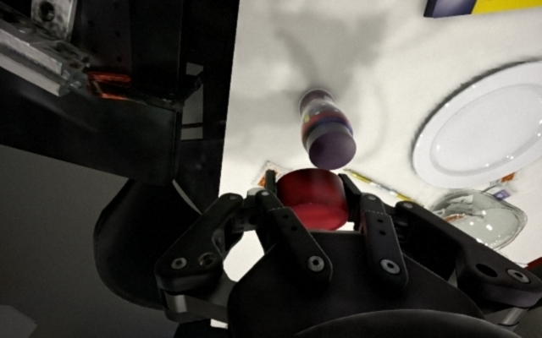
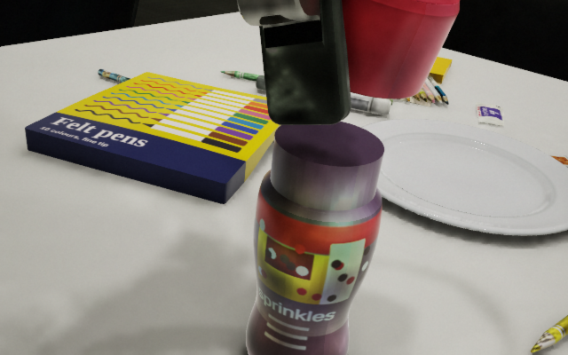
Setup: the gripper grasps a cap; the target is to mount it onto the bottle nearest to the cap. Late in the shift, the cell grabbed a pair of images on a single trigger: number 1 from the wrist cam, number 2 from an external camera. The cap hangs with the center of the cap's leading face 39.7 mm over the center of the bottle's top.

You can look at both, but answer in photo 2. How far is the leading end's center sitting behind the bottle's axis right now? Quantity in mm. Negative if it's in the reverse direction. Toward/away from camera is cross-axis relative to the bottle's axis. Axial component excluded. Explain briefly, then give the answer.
Photo 2: leading end at (343, 55), bottle at (329, 139)
Photo 1: leading end at (307, 188), bottle at (332, 152)
Let g be the gap along the axis, d the offset away from photo 2's camera, and s the offset to the right in photo 2
s ≈ 0.0 mm
In photo 2 it looks 25.8 mm out along the axis: 0.92 g + 0.4 d = 25.8
In photo 1 it looks -26.5 mm across the axis (right is positive): 0.99 d - 0.17 s = -26.5
Solving: g = 39.7 mm, d = -26.8 mm
Answer: -26.8
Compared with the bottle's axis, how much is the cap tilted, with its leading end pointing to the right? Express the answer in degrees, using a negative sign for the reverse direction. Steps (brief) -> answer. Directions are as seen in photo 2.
Leading end at (343, 55)
10 mm back along its center line: (355, 24)
If it were straight, that would be at (348, 22)
The difference has a component of 6.6 px to the right
At about 3.41 px/mm, that's 6.6 / 3.41 = 1.9 mm
Its rear end leans asin(1.9 / 10) = 11° that way, so its leading end points to the left
Answer: -11
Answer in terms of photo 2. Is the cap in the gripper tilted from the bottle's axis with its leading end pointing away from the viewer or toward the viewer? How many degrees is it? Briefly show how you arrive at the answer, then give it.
Leading end at (343, 55)
10 mm back along its center line: (355, 24)
If it were straight, that would be at (348, 22)
The difference has a component of 0.6 px toward the viewer
At about 0.73 px/mm, that's 0.6 / 0.73 = 0.8 mm
Its rear end leans asin(0.8 / 10) = 5° that way, so its leading end points away from the viewer
Answer: Away, 5°
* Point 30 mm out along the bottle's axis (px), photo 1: (340, 173)
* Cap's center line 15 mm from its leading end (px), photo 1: (308, 205)
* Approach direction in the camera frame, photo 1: [0.03, -0.62, 0.79]
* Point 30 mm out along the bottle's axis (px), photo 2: (342, 62)
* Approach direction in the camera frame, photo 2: [-0.11, 0.88, 0.47]
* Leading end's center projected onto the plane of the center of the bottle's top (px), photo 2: (324, 171)
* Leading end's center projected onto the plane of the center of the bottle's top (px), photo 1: (302, 159)
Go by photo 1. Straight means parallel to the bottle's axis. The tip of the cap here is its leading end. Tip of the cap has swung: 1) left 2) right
2
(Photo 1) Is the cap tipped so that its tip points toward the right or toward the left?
Its tip points toward the right.
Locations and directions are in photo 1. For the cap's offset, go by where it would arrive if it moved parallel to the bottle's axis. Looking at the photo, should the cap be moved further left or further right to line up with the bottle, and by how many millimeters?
Further right, 26.8 mm
